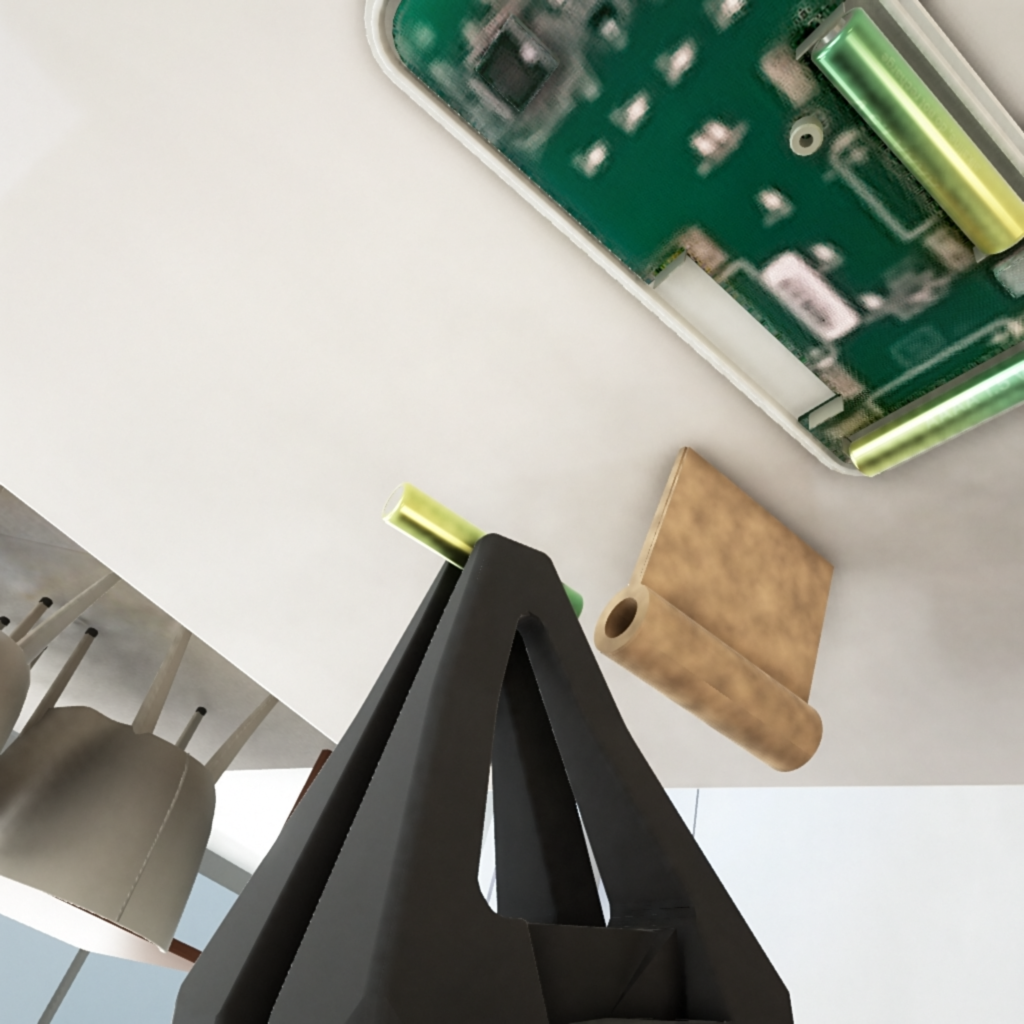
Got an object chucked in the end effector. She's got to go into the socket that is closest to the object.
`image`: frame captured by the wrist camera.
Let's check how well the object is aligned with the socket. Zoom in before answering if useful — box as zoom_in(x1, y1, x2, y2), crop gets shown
zoom_in(540, 590, 670, 720)
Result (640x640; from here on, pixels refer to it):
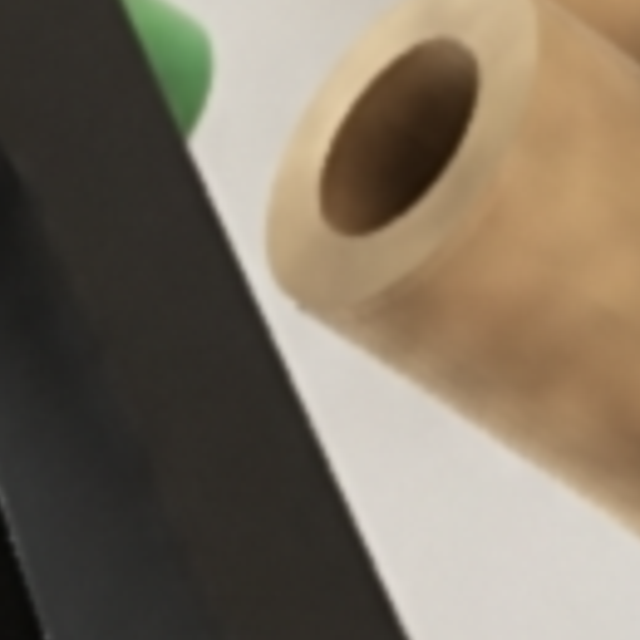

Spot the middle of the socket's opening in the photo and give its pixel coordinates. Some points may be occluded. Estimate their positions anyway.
(397, 135)

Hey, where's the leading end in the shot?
(166, 118)

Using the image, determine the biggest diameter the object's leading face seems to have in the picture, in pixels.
203 px

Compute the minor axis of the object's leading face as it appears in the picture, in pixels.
108 px

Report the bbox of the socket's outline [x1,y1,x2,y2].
[319, 36, 479, 237]

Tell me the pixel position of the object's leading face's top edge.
(221, 32)

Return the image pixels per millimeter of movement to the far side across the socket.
12.7

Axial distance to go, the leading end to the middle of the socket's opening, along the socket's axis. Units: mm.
8.9 mm

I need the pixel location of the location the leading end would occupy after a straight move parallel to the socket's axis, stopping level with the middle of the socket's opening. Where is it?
(336, 235)

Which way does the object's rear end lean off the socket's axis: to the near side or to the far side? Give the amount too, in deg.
near side, 6 degrees

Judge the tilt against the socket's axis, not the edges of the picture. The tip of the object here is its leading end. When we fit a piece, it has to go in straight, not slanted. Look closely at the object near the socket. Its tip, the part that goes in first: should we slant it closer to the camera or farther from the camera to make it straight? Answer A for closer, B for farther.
A

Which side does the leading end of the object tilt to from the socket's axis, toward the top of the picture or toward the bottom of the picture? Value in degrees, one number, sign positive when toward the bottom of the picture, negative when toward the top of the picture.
-2

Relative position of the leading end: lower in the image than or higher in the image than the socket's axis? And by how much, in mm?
lower, 4.6 mm

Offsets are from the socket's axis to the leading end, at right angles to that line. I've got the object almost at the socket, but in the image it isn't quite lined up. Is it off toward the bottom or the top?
bottom
